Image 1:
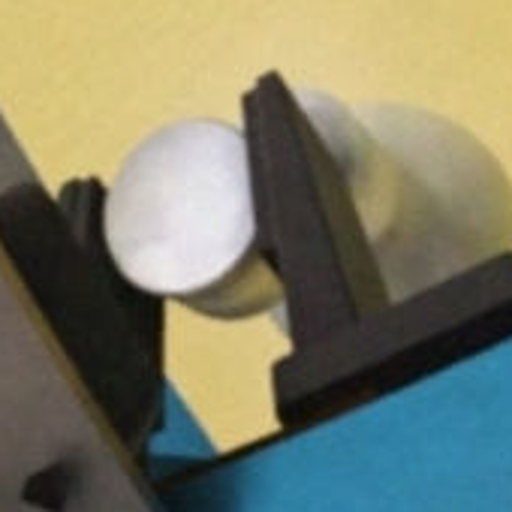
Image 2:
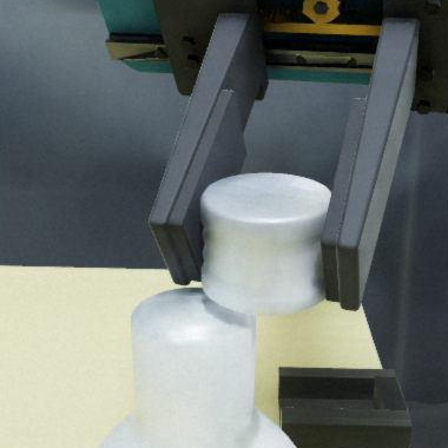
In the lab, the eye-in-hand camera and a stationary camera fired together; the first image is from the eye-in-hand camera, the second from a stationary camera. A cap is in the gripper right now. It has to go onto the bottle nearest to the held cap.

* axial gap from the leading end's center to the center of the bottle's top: 3.6 mm
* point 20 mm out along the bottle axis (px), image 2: (192, 229)
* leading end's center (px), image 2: (265, 286)
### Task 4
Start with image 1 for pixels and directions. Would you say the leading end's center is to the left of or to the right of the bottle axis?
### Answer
left
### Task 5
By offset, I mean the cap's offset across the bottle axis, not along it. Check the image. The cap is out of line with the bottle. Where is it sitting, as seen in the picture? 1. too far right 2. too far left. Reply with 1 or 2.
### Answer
2
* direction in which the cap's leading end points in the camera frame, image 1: [0.37, 0.33, 0.87]
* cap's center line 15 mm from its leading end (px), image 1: (201, 216)
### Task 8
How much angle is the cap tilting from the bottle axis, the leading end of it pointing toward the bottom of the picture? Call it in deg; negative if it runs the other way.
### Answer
1.5
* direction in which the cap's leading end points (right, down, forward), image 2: [0.00, 0.93, 0.36]
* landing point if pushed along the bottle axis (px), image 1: (247, 245)
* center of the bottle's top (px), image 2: (193, 315)
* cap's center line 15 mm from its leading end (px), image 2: (267, 224)
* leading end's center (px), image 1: (239, 240)
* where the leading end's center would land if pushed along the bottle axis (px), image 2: (265, 300)
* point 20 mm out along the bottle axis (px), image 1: (246, 118)
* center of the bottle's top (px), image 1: (290, 157)
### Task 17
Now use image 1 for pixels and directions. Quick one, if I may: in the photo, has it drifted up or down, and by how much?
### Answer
Down, 15.3 mm
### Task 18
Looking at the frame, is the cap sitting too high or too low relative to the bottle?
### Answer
Too low
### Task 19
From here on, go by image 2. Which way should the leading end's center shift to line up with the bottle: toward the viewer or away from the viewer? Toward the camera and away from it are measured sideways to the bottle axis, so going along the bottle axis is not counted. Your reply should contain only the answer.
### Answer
toward
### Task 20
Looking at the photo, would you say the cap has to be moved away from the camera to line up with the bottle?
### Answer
No
